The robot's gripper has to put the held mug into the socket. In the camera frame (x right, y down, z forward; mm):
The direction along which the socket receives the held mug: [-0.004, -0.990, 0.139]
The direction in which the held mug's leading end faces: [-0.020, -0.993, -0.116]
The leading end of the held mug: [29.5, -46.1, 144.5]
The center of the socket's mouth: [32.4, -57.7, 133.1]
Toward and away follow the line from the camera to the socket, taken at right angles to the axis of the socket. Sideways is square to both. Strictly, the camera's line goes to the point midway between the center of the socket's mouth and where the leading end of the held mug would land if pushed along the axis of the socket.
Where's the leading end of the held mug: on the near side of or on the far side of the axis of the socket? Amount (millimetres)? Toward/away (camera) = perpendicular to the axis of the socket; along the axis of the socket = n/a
11.9 mm to the far side
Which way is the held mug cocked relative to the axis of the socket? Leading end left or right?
right
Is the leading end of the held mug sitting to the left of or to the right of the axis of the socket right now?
left
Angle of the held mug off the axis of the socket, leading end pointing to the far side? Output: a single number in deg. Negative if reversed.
-14.5
